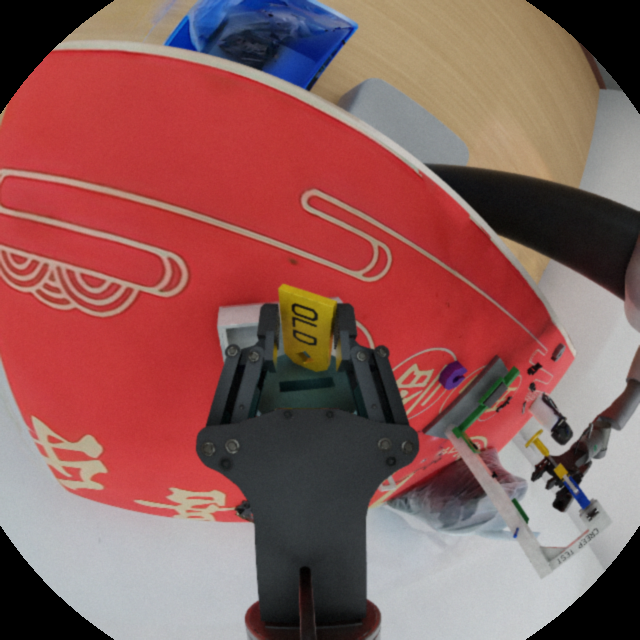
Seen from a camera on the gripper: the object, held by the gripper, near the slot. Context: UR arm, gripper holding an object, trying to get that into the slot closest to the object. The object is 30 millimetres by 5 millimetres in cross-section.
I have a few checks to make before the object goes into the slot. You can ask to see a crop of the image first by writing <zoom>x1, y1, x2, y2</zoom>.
<zoom>220, 260, 390, 430</zoom>
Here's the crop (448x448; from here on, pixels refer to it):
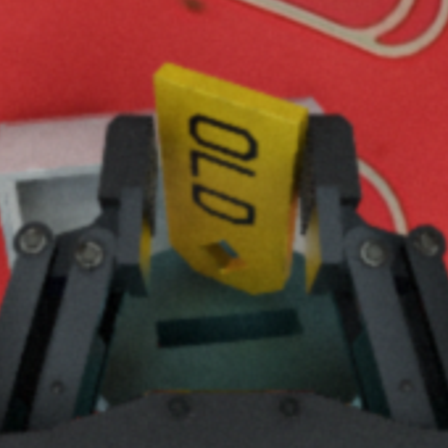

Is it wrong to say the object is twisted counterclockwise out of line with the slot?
Yes

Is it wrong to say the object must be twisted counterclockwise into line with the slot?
No

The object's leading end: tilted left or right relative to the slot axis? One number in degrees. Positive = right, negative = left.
0

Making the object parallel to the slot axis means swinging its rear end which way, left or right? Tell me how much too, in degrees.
0°

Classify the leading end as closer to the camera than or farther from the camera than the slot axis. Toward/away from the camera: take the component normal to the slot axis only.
Farther

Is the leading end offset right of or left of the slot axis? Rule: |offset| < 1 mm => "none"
none

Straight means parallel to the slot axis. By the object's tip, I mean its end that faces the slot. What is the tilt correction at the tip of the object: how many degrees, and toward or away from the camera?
14° toward the camera

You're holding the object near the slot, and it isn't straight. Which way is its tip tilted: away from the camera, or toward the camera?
away

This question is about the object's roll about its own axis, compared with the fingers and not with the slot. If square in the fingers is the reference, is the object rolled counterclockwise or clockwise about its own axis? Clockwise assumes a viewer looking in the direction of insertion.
Clockwise

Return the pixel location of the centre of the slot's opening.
(229, 328)

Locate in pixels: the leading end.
(228, 276)

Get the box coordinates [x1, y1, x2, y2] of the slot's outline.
[155, 308, 303, 348]

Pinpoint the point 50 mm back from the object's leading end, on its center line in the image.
(228, 126)

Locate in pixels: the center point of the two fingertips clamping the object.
(228, 132)

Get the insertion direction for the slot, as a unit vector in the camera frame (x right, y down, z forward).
[-0.03, 0.86, 0.52]

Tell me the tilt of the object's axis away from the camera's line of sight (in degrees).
35°

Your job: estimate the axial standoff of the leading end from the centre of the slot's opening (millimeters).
4.3 mm

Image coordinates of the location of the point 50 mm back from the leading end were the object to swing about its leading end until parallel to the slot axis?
(229, 91)

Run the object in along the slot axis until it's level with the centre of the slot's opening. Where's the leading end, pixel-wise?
(228, 289)
